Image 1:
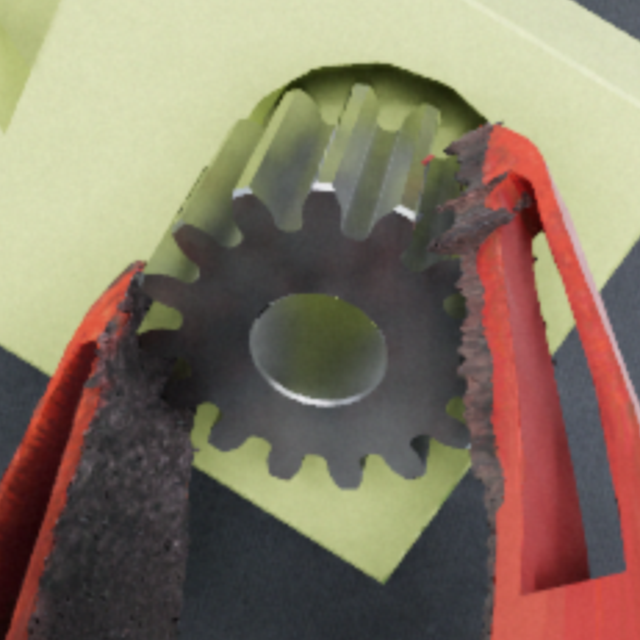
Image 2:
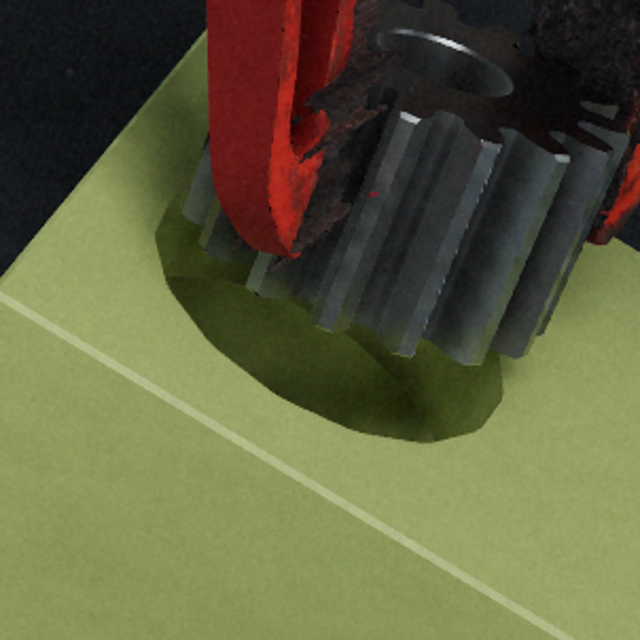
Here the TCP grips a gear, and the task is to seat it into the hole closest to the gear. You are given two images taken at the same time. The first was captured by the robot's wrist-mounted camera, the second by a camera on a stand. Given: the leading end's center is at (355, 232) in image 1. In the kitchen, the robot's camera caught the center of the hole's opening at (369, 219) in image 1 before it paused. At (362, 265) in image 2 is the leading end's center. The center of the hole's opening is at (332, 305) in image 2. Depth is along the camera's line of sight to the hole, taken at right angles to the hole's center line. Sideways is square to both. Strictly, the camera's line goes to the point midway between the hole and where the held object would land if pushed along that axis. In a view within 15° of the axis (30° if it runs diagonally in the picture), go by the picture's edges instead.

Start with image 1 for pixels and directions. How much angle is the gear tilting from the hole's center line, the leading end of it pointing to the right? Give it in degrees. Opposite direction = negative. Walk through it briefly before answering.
Leading end at (355, 232)
20 mm back along its center line: (326, 323)
If it were straight, that would be at (313, 293)
The difference has a component of 11.7 px to the right
At about 8.48 px/mm, that's 11.7 / 8.48 = 1.4 mm
Its tail end leans asin(1.4 / 20) = 4° that way, so its leading end points to the left
So: -4

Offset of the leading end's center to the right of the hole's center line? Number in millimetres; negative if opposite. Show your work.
Leading end at (355, 232), hole at (369, 219)
Gap along the axis ≈ 6.6 mm
Pushed straight in, it lands at (367, 215)
Its miss has a component of 2.1 px to the left
Scale that way ≈ 7.2 px/mm
Offset = 2.1 / 7.2 = 0.3 mm
So: -0.3

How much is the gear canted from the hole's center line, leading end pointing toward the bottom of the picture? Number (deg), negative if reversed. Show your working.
Leading end at (355, 232)
20 mm back along its center line: (326, 323)
If it were straight, that would be at (313, 293)
The difference has a component of 30.4 px toward the bottom of the picture
At about 7.98 px/mm, that's 30.4 / 7.98 = 3.8 mm
Its tail end leans asin(3.8 / 20) = 11° that way, so its leading end points toward the top of the picture
So: -11

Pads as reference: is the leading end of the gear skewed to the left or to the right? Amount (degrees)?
0°
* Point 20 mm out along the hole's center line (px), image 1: (331, 275)
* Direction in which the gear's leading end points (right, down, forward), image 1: [0.16, -0.52, 0.84]
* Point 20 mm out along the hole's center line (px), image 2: (415, 169)
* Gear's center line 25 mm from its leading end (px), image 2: (444, 64)
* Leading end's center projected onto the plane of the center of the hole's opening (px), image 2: (335, 309)

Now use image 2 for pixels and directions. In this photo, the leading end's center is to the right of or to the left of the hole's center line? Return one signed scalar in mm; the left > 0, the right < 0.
-0.5

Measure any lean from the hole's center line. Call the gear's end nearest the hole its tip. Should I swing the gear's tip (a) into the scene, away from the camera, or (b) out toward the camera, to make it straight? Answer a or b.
a
